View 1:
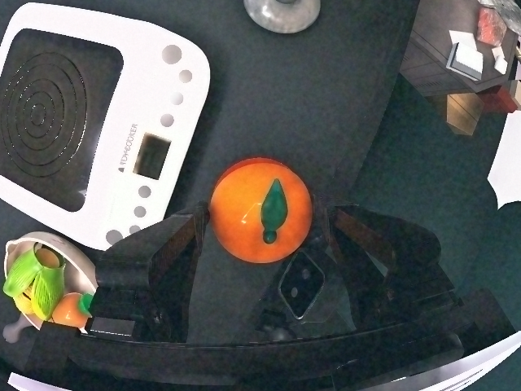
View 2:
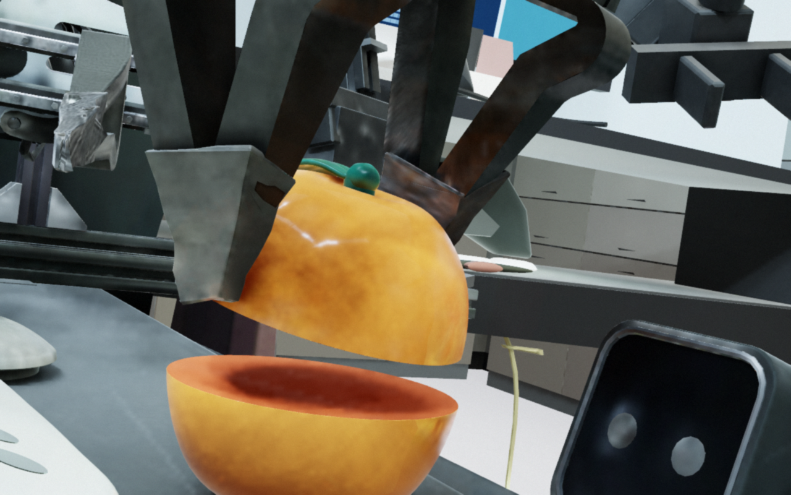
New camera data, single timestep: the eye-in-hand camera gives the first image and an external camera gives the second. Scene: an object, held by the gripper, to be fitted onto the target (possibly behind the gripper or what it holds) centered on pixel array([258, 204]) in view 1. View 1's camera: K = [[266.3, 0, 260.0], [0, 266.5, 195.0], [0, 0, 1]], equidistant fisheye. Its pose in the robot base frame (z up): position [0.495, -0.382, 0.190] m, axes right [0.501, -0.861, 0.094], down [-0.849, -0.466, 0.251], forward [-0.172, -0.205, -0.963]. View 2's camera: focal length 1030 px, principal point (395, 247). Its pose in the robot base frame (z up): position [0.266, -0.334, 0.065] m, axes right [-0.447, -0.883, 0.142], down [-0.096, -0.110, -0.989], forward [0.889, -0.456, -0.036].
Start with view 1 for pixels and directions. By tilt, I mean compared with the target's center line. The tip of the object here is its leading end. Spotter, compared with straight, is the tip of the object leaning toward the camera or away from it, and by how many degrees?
Toward the camera, 11°
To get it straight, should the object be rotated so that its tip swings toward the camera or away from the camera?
Away from the camera
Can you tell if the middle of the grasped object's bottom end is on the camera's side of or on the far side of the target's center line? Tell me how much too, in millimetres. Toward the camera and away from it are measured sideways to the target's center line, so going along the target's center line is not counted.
0 mm
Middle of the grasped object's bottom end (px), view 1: (260, 211)
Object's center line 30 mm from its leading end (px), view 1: (267, 240)
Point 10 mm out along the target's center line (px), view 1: (260, 209)
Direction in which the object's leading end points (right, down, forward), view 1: [-0.11, -0.43, 0.90]
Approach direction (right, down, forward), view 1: [-0.09, -0.25, 0.96]
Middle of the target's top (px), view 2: (314, 383)
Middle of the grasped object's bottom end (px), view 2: (322, 314)
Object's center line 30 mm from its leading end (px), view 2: (366, 175)
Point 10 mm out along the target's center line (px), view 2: (321, 336)
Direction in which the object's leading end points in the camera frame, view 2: [-0.31, 0.94, 0.12]
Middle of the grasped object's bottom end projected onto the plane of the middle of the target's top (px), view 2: (312, 383)
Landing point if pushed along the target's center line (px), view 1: (258, 204)
